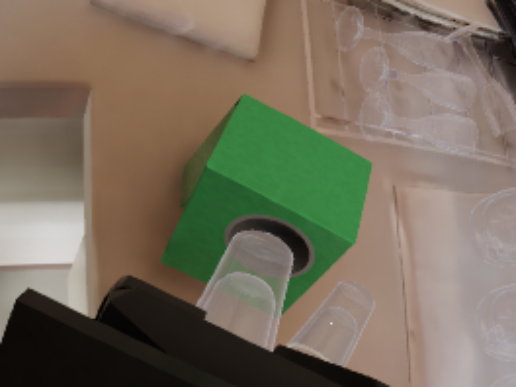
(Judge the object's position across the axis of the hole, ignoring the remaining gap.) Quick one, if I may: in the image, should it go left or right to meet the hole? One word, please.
right

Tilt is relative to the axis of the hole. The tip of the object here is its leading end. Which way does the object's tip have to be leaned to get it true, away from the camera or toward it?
Away

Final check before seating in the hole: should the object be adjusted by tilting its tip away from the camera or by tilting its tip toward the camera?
It should be adjusted by tilting its tip 4° away from the camera.

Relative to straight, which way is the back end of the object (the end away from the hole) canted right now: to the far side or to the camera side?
Far side
